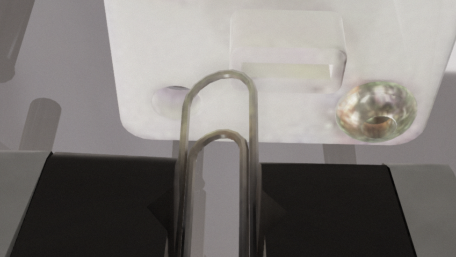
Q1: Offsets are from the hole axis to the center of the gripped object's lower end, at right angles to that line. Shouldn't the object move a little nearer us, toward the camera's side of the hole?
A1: No
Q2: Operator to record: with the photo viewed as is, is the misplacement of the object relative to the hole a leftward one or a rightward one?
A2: Leftward
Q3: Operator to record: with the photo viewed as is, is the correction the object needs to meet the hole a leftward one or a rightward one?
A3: Rightward
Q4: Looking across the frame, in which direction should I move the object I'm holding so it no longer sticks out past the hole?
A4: To the right.
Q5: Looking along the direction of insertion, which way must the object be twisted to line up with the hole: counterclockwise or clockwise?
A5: clockwise
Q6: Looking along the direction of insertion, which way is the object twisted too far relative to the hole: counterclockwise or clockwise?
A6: counterclockwise
